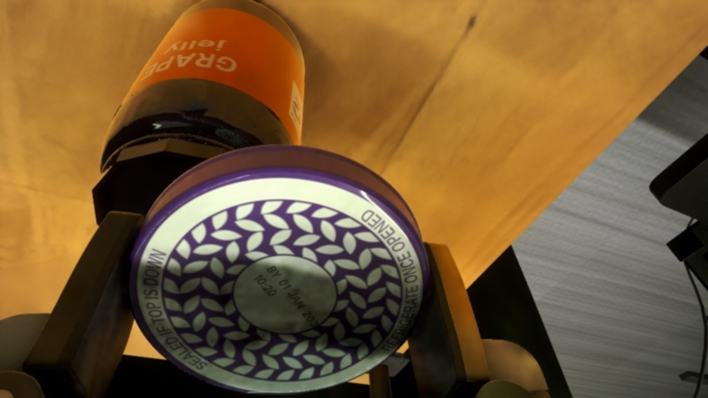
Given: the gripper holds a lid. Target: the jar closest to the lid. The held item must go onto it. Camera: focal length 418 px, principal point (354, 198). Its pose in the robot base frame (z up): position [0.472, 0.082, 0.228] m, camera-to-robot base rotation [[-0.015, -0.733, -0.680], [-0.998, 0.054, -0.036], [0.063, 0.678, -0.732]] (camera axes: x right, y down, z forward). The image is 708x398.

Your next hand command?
Tilt the lid's tail end 13° farther from the camera, pivoting on its leading end. Shift the lid 29 mm left and 33 mm farther from the camera. Then push it straight on.
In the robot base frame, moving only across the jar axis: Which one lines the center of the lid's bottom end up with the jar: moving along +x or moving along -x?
-x
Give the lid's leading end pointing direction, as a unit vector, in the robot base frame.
[-0.22, 0.05, -0.97]
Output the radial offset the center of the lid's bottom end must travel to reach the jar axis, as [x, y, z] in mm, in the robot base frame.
[-21.3, 38.6, 0.0]
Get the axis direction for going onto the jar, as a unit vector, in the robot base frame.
[0.00, 0.00, -1.00]
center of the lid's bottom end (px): (286, 272)
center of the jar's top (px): (188, 222)
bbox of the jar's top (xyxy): [91, 151, 275, 274]
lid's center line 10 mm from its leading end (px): (285, 301)
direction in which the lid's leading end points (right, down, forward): [-0.11, -0.50, 0.86]
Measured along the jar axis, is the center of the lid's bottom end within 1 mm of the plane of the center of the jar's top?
no
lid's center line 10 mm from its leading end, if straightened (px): (284, 308)
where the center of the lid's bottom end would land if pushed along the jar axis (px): (293, 167)
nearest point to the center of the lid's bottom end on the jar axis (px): (154, 328)
